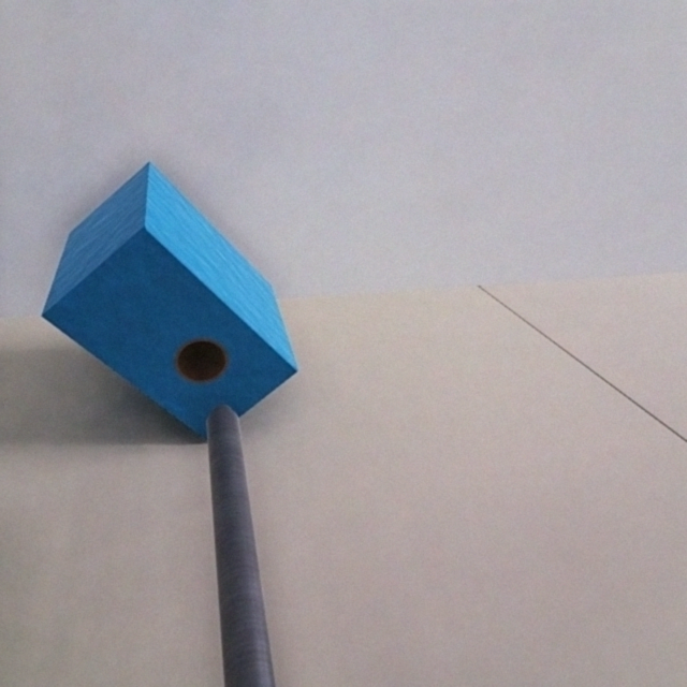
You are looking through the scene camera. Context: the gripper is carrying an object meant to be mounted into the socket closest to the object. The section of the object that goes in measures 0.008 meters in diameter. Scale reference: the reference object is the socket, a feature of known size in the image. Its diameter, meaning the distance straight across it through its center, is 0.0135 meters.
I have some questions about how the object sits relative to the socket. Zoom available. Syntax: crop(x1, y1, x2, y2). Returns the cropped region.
crop(110, 290, 340, 520)
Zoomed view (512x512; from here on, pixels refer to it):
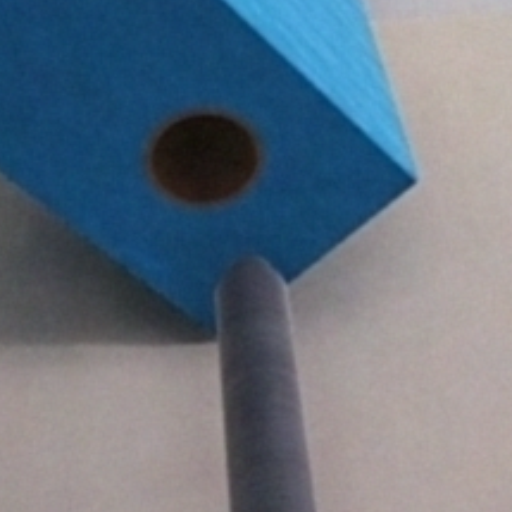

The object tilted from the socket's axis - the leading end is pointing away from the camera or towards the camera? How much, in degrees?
0.7° away

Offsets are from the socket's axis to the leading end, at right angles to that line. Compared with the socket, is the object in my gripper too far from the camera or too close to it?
It's too close to the camera.

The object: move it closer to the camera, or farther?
Farther

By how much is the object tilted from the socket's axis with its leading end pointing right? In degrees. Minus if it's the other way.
0.7
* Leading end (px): (248, 272)
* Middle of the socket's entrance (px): (204, 159)
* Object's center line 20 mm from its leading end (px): (260, 387)
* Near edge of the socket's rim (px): (199, 114)
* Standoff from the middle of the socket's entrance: 27 mm
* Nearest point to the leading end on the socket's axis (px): (216, 285)
